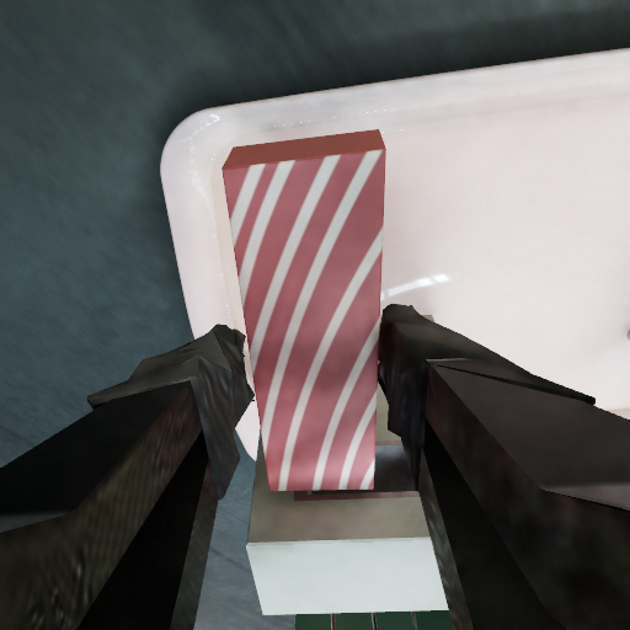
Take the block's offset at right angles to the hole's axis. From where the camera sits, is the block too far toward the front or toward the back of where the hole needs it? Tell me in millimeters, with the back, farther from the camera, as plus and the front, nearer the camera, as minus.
-2 mm

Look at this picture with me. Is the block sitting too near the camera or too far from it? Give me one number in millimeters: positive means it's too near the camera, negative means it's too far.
+2 mm

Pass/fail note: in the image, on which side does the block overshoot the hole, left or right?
Left

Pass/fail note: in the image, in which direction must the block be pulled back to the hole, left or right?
Right

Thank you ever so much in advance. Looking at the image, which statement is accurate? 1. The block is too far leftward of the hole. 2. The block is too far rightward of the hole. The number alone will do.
1

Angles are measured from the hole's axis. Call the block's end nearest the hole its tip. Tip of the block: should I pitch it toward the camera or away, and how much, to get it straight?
Away, 2°

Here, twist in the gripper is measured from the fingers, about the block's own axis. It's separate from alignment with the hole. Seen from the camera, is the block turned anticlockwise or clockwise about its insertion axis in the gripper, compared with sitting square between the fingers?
Clockwise

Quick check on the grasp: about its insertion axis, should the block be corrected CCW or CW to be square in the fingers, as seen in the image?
CCW
